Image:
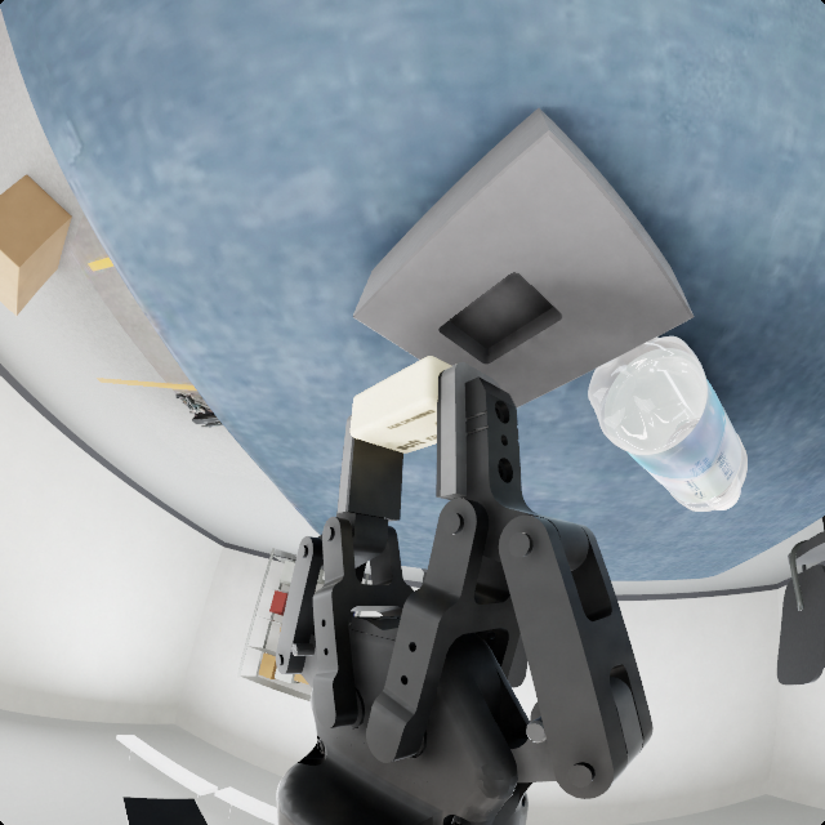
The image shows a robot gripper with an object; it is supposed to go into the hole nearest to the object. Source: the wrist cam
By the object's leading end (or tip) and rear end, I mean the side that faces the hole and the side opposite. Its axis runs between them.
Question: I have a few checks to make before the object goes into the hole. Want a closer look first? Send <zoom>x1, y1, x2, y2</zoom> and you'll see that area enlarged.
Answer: <zoom>220, 90, 680, 550</zoom>
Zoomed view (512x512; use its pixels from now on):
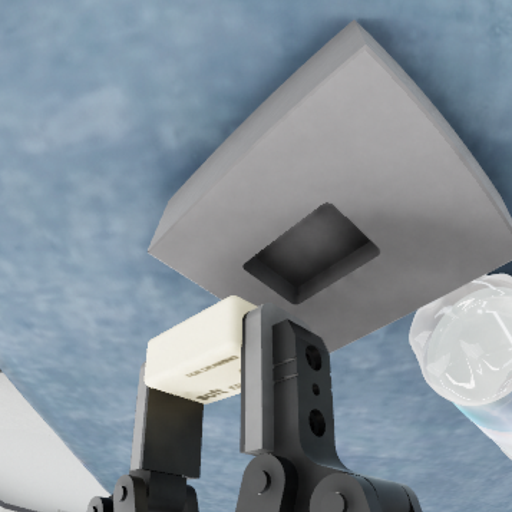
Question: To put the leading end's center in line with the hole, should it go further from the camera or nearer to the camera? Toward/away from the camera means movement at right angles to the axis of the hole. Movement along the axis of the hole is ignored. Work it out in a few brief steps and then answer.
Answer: Leading end at (218, 332), hole at (310, 259)
Gap along the axis ≈ 32.4 mm
Pushed straight in, it lands at (234, 259)
Its miss has a component of 10.8 px further from the camera
Scale that way ≈ 2.15 px/mm
Offset = 10.8 / 2.15 = 5.0 mm
Answer: nearer
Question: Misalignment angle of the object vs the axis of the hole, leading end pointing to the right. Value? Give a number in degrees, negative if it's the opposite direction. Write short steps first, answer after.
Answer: Leading end at (218, 332)
10 mm back along its center line: (217, 362)
If it were straight, that would be at (213, 359)
The difference has a component of 4.7 px to the right
At about 3.44 px/mm, that's 4.7 / 3.44 = 1.4 mm
Its rear end leans asin(1.4 / 10) = 8° that way, so its leading end points to the left
Answer: -8
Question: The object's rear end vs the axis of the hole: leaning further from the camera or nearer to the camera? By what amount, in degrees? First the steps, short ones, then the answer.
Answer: If it were straight, the object would be seen about 53° from end-on
It's seen about 63° from end-on
Its rear end leans 63 - 53 = 10° further from the camera, so its leading end points nearer to the camera
Answer: further, 10°
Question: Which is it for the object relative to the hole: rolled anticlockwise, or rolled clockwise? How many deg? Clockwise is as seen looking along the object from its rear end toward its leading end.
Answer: clockwise, 5°
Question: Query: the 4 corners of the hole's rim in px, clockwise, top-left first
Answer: (240, 266), (327, 200), (383, 252), (295, 306)
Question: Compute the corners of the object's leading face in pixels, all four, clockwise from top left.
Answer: (146, 339), (233, 290), (297, 324), (208, 362)
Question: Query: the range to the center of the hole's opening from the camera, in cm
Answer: 15.2 cm
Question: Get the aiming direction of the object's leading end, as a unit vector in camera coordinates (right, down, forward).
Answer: [0.04, -0.91, 0.40]
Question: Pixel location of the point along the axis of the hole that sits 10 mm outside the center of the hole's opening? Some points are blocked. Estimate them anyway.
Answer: (309, 279)
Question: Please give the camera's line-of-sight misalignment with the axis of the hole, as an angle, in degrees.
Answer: 42°
